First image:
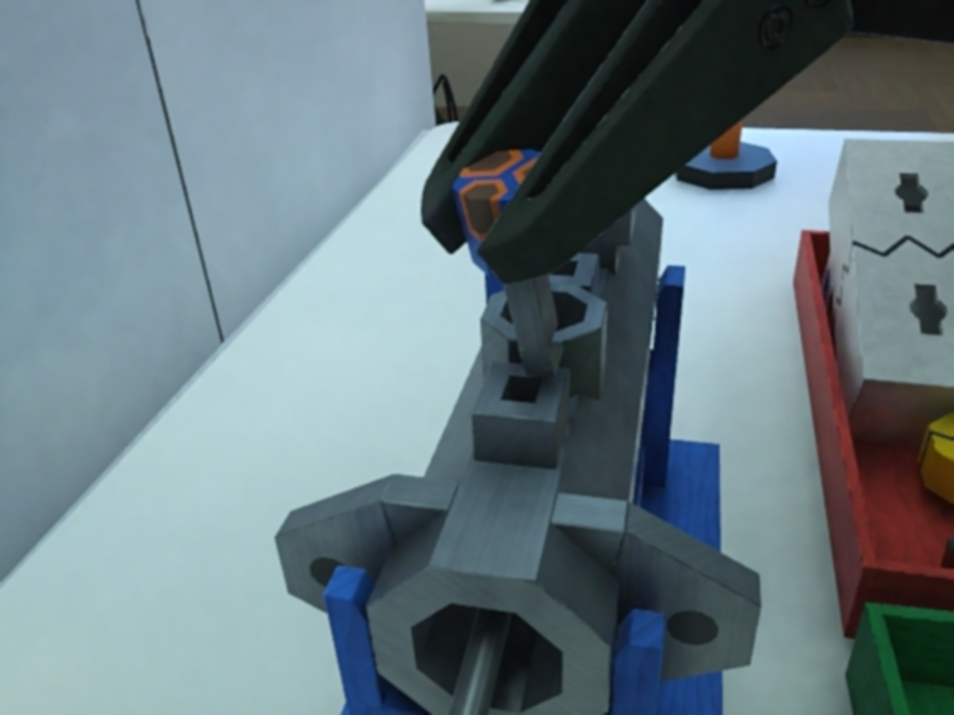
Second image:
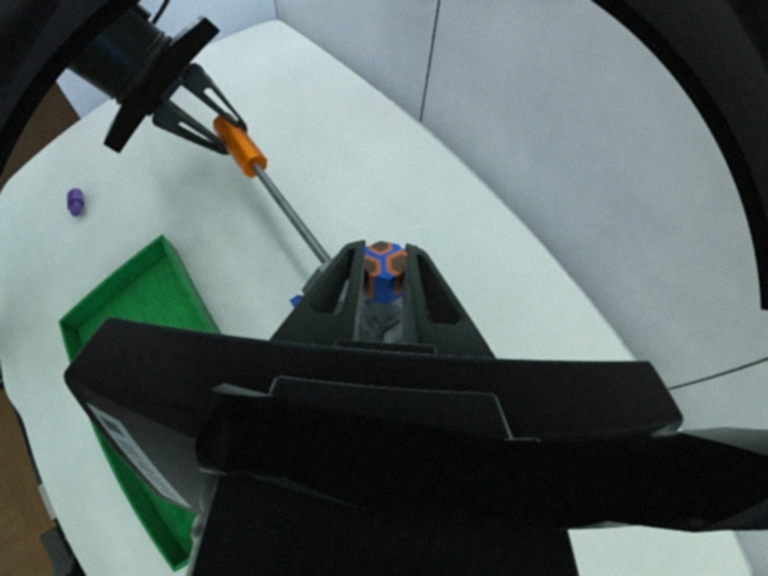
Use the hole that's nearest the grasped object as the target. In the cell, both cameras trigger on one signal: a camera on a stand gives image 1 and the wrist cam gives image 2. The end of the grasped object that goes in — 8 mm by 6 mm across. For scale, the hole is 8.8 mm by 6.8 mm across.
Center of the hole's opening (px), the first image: [521, 389]
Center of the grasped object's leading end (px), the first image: [544, 363]
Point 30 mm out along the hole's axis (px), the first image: [518, 245]
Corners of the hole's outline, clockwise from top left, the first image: [509, 375], [543, 378], [535, 403], [499, 400]
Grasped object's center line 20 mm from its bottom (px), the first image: [526, 281]
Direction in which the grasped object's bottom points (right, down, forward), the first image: [0.22, 0.75, 0.62]
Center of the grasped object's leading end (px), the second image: [379, 320]
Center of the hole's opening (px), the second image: [375, 305]
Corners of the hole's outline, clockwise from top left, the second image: [363, 302], [376, 293], [387, 308], [375, 317]
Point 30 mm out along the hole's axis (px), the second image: [377, 277]
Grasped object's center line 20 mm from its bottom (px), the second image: [381, 295]
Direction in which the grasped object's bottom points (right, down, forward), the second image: [-0.05, 0.57, 0.82]
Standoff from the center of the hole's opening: 2 mm
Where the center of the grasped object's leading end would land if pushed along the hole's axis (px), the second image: [379, 321]
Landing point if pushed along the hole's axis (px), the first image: [544, 370]

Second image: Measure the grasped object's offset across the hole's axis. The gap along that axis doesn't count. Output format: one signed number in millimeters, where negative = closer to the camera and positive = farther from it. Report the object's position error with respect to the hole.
-7

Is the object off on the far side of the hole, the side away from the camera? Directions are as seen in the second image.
No

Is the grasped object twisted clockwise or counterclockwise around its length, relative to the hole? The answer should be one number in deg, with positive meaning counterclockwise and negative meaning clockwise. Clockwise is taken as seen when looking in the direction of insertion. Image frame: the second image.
-5

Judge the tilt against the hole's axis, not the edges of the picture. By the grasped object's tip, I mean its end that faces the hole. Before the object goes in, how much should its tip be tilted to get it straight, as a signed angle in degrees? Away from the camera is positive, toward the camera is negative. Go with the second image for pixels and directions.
+12°

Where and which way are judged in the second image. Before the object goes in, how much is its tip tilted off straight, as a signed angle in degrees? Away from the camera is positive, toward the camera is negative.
-12°

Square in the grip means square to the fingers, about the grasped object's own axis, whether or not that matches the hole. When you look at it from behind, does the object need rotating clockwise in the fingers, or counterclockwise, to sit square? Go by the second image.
clockwise
